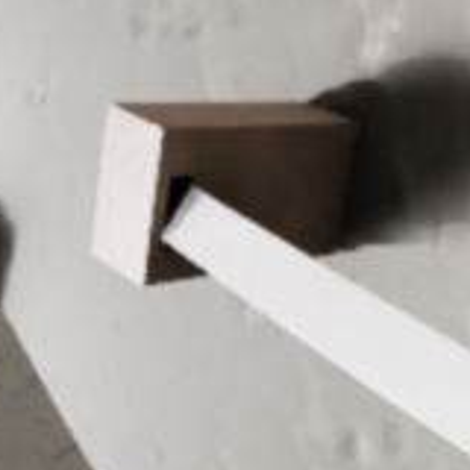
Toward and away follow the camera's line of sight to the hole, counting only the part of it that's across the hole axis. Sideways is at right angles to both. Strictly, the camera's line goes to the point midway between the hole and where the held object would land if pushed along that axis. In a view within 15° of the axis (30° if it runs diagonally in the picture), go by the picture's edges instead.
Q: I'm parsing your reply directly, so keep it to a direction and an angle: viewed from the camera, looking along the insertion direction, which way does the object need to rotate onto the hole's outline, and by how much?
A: counterclockwise 28°

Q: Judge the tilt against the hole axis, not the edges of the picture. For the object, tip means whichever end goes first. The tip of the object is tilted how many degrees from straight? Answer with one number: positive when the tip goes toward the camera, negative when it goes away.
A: -10°

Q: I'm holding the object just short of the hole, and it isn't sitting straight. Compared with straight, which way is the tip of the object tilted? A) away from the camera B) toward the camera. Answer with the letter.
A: A
